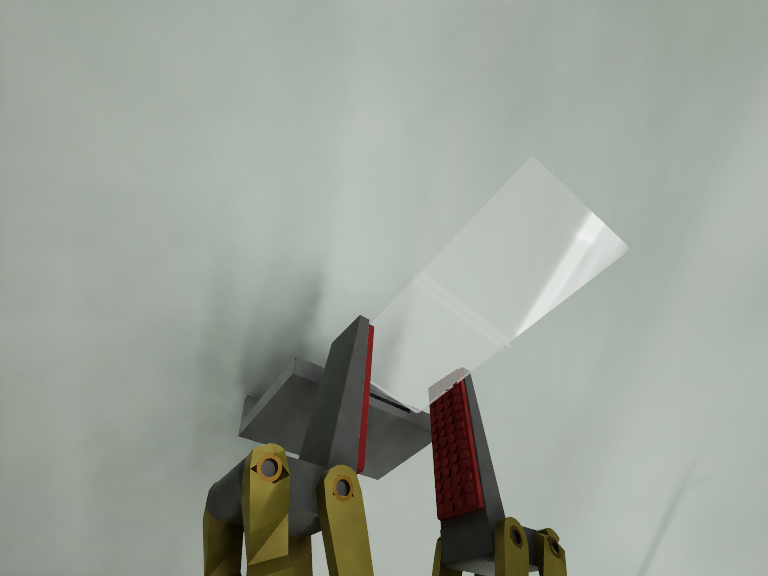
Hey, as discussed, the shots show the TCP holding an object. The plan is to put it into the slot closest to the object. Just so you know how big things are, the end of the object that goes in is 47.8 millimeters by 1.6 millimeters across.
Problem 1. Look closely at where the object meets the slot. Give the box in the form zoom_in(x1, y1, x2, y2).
zoom_in(270, 140, 640, 510)
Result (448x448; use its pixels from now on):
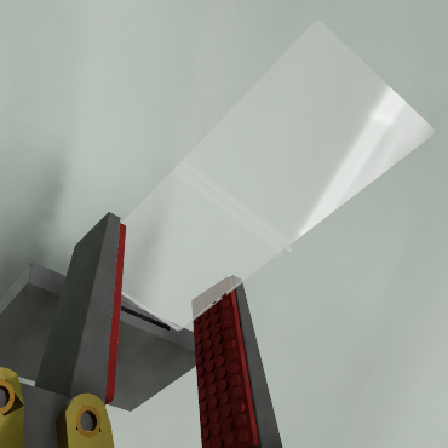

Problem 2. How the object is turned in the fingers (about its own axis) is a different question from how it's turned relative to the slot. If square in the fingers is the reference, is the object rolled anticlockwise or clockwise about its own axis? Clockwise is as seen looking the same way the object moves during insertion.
clockwise

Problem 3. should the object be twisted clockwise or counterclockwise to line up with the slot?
counterclockwise

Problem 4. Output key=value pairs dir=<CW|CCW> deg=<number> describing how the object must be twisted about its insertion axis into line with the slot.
dir=CCW deg=12

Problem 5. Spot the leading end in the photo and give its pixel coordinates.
(131, 299)

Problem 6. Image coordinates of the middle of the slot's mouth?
(122, 308)

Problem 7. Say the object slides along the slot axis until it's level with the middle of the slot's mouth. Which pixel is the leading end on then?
(119, 309)
